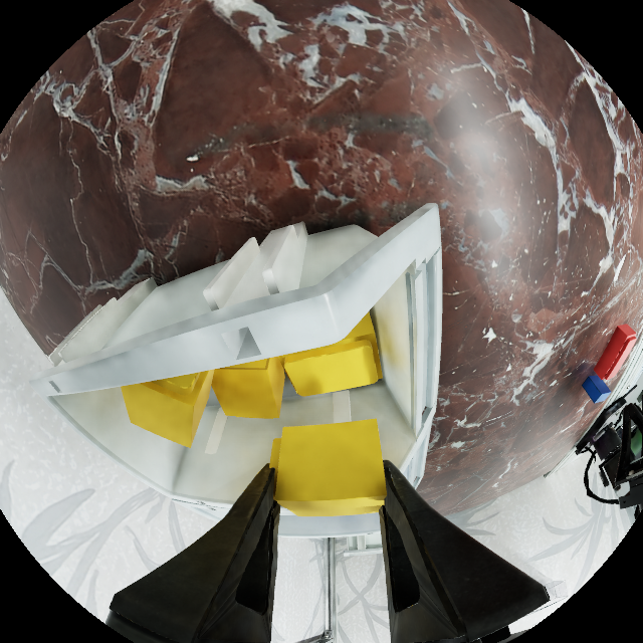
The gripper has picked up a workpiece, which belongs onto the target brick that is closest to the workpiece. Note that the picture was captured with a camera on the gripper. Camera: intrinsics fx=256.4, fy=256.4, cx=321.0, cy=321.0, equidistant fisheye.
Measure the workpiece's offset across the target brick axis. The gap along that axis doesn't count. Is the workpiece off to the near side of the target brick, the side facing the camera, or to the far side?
far
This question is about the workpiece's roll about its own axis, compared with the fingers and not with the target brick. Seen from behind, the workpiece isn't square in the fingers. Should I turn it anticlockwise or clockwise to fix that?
clockwise
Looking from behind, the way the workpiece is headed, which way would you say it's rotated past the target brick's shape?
Clockwise.
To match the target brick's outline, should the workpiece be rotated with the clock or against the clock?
against
